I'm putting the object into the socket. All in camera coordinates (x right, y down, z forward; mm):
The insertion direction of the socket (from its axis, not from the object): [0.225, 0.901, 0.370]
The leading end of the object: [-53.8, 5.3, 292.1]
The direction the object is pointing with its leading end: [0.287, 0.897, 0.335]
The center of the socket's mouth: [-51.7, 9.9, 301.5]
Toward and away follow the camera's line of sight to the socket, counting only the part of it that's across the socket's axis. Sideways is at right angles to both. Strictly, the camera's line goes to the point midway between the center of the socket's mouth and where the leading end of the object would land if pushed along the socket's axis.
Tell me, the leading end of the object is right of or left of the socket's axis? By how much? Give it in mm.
left, 2.2 mm
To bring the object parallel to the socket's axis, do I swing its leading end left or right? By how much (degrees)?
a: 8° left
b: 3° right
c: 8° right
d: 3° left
d
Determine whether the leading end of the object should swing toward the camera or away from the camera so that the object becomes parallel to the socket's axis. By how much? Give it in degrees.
away, 3°
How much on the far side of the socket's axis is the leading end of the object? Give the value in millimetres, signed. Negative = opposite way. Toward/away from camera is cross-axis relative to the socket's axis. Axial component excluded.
-6.6
